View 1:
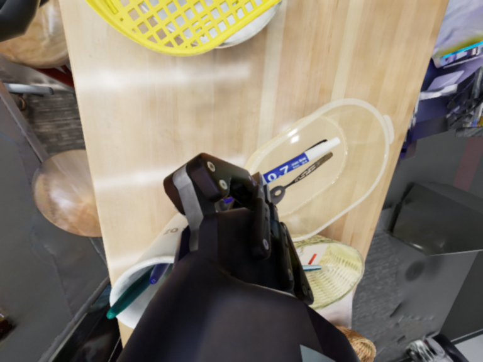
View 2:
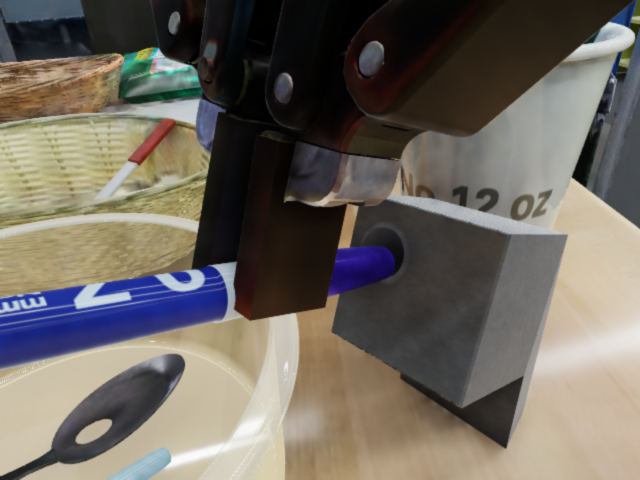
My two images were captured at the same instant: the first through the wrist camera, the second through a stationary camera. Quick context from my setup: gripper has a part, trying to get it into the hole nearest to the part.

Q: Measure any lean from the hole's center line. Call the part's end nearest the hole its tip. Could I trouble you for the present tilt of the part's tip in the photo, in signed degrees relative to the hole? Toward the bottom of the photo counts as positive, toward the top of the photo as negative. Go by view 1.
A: +2.2°

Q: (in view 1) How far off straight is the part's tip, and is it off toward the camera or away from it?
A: 4.0°, toward the camera

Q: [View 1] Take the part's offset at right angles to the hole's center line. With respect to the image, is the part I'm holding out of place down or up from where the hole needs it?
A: up

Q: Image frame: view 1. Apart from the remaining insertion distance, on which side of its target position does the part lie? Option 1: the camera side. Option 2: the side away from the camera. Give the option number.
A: 1

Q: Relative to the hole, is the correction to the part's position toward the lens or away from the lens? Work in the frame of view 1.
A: Away from the lens

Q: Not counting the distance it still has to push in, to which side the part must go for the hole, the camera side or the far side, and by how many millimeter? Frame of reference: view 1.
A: To the far side, 1.8 mm.
